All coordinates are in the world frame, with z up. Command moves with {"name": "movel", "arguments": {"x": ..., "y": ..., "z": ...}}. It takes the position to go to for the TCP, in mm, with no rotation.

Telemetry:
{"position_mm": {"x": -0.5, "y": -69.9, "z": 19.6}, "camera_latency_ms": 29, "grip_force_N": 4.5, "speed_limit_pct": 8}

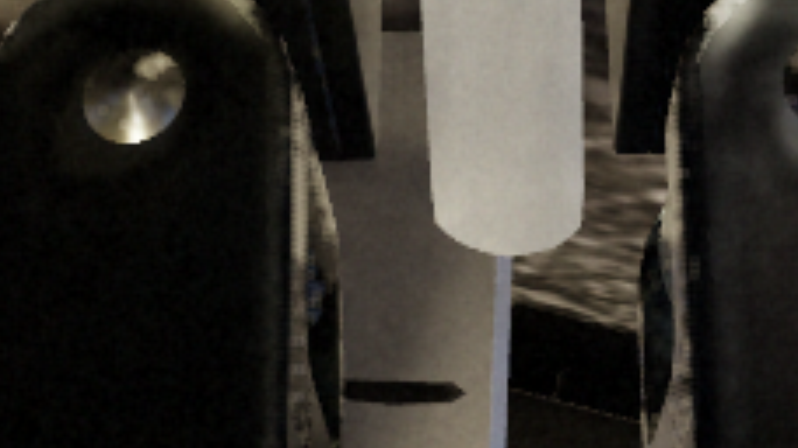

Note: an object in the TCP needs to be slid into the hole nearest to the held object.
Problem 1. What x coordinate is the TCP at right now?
-0.5

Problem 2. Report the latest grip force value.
4.5 N
